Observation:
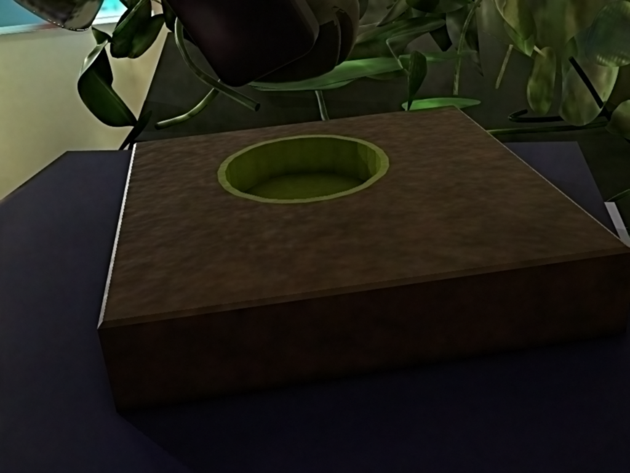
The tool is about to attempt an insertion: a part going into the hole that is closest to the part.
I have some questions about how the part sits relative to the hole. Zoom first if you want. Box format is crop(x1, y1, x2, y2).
crop(50, 0, 430, 380)
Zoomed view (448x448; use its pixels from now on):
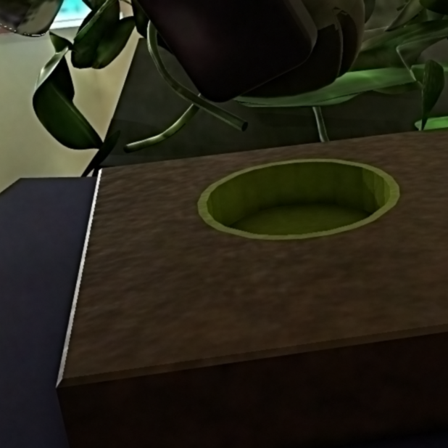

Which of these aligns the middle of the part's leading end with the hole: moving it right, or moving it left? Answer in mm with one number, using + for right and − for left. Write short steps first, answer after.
Lower end at (268, 60), hole at (298, 194)
Gap along the axis ≈ 26.6 mm
Pushed straight in, it lands at (280, 190)
Its miss has a component of 16.9 px left
Scale that way ≈ 4.89 px/mm
Offset = 16.9 / 4.89 = 3.5 mm
Answer: +3.5

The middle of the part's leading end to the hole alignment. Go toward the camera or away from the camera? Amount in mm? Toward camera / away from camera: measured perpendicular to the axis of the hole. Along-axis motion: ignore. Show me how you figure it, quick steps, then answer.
Lower end at (268, 60), hole at (298, 194)
Gap along the axis ≈ 26.6 mm
Pushed straight in, it lands at (280, 190)
Its miss has a component of 5.7 px away from the camera
Scale that way ≈ 1.66 px/mm
Offset = 5.7 / 1.66 = 3.4 mm
Answer: 3.4 mm toward

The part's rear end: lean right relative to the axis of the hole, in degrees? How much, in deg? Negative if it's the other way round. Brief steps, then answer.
Lower end at (268, 60)
10 mm back along its center line: (267, 10)
If it were straight, that would be at (263, 7)
The difference has a component of 3.9 px right
At about 5.33 px/mm, that's 3.9 / 5.33 = 0.7 mm
Its rear end leans asin(0.7 / 10) = 4° that way, so its lower end points left
Answer: +4

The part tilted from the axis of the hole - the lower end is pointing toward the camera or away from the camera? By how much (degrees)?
13° away

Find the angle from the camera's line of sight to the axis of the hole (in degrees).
70
